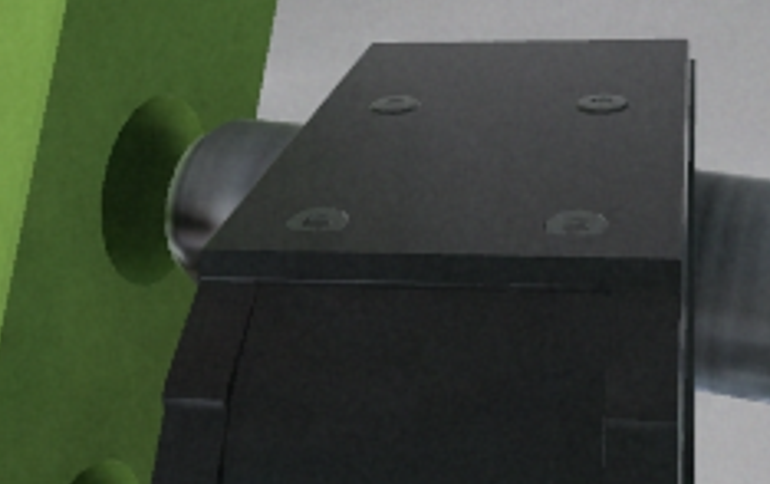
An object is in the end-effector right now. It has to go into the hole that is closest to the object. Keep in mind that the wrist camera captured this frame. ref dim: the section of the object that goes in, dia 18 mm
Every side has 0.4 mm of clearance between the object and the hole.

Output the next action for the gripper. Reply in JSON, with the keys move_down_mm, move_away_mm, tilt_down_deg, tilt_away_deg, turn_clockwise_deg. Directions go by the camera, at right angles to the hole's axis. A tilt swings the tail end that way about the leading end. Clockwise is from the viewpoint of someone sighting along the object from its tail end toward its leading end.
{"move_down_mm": -0.6, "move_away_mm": 3.1, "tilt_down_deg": 0, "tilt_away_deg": 0, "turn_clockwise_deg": 0}
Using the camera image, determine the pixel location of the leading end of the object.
(204, 203)
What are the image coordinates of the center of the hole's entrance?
(158, 189)
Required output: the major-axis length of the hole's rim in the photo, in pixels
194 px
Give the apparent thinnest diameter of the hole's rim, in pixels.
103 px
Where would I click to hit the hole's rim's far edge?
(205, 197)
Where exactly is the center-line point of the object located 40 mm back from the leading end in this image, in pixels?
(625, 267)
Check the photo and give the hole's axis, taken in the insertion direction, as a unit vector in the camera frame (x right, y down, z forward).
[-0.93, -0.12, 0.34]
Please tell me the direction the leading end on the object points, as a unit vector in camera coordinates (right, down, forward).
[-0.93, -0.12, 0.34]
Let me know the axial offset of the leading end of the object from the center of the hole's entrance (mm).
7.1 mm
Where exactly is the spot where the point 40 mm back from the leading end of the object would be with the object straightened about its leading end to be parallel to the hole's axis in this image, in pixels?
(625, 270)
